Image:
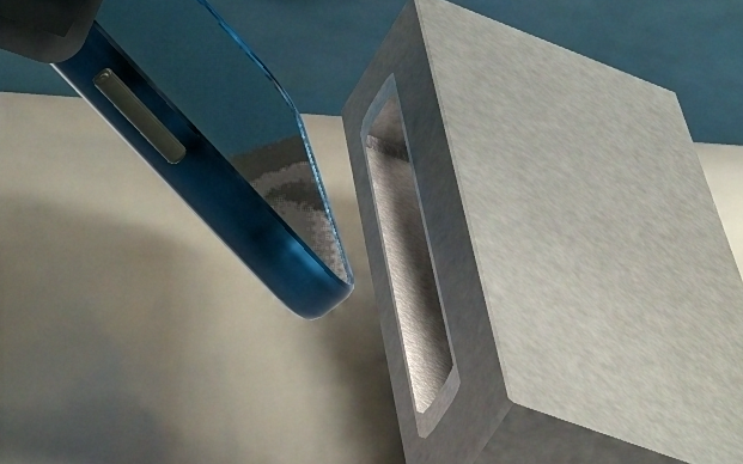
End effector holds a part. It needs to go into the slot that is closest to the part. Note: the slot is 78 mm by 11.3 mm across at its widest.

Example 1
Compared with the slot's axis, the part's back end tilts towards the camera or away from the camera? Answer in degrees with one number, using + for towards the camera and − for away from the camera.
9
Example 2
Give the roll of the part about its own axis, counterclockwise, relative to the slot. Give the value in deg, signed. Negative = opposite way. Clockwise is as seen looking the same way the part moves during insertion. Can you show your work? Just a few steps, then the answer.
Across its leading end, its midline runs from x=288, y=231 to x=331, y=198
Matched to the slot, that would run from x=288, y=229 to x=331, y=200
So it's rolled about 8° counterclockwise
Answer: 8
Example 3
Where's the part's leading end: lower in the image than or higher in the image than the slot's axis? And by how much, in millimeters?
Lower, 0.7 mm
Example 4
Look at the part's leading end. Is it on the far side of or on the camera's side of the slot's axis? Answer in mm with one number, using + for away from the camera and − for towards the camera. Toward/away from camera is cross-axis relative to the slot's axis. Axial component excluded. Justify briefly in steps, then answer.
Leading end at x=309, y=215, slot at x=405, y=245
Gap along the axis ≈ 15.9 mm
Pushed straight in, it lands at x=395, y=246
Its miss has a component of 9.6 px away from the camera
Scale that way ≈ 2.22 px/mm
Offset = 9.6 / 2.22 = 4.3 mm
Answer: 4.3
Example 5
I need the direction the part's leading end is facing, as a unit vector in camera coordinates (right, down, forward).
[0.59, 0.66, 0.47]
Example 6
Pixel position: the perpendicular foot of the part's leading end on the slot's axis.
x=319, y=214
